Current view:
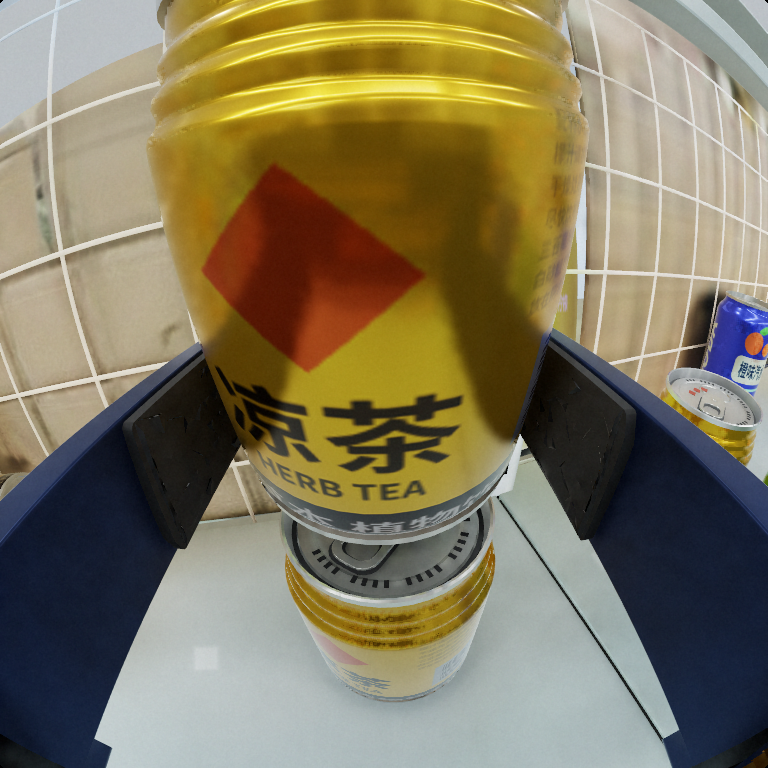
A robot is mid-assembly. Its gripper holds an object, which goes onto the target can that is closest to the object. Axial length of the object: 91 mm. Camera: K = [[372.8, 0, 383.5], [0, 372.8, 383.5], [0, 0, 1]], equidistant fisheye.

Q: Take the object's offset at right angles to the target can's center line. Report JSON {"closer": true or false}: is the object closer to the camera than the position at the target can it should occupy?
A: {"closer": false}

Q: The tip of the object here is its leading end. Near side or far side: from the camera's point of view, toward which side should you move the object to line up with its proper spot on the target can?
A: Near side

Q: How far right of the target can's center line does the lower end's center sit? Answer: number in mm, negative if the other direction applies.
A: 0.0

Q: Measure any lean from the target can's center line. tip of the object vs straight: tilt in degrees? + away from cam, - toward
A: +13.0°

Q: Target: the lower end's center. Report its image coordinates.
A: (380, 424)

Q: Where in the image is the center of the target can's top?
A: (386, 507)

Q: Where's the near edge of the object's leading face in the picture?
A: (388, 545)

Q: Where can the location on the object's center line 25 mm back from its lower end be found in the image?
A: (376, 341)

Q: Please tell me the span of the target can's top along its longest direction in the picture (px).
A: 218 px

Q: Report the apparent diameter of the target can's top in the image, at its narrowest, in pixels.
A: 160 px

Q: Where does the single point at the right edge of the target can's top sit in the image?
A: (492, 497)

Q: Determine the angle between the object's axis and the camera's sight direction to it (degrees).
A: 42.5 deg

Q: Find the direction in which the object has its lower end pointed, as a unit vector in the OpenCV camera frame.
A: [0.03, 0.75, 0.66]

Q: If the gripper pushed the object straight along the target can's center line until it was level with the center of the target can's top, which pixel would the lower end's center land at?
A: (384, 489)
